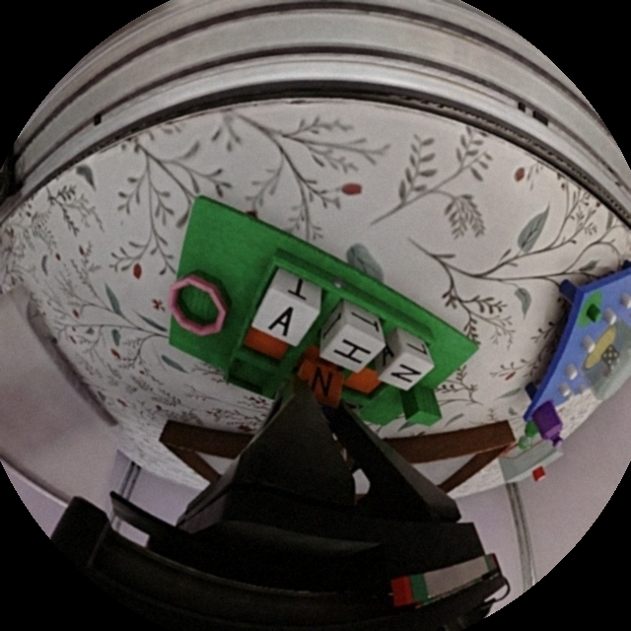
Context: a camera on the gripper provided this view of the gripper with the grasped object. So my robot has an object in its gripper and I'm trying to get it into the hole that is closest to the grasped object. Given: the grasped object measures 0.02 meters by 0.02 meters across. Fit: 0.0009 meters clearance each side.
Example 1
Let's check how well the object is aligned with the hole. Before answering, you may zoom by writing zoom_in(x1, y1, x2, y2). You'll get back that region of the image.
zoom_in(260, 300, 370, 410)
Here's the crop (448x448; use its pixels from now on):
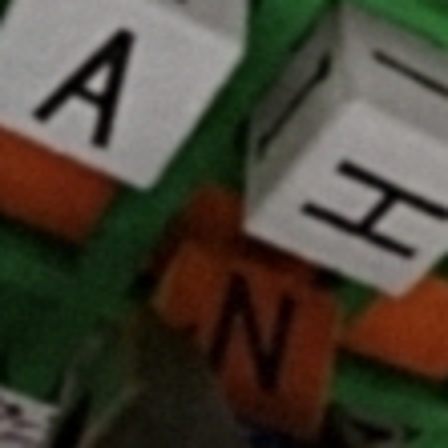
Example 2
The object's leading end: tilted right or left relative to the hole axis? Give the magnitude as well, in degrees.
Right, 9°
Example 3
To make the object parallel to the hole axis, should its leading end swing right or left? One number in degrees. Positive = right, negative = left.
-9
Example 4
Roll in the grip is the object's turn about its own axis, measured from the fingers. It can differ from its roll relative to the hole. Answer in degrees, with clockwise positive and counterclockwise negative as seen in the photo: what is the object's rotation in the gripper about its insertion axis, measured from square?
-13°
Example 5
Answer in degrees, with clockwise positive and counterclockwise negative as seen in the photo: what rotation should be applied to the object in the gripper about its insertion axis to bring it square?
+13°
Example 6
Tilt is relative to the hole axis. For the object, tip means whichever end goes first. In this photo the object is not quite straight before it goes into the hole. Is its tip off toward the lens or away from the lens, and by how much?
Toward the lens, 4°
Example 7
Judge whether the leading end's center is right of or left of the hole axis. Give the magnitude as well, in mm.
Left, 0.1 mm
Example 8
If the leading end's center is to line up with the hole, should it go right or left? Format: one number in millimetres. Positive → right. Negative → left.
0.1
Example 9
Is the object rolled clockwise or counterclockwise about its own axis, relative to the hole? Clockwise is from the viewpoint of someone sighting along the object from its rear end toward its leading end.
Counterclockwise
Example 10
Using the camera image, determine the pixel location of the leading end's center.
(238,307)
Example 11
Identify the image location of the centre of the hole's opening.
(240,275)
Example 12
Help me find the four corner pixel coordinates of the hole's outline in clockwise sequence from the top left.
(199,181), (369,252), (275,352), (119,294)
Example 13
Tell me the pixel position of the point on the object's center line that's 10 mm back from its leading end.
(220,372)
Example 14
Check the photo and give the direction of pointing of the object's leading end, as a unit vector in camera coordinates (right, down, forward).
[0.21, -0.60, 0.77]
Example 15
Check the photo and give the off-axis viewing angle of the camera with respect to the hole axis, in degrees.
47°
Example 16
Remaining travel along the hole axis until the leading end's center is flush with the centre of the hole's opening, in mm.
5.9 mm
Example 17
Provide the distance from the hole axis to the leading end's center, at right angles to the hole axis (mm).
0.4 mm
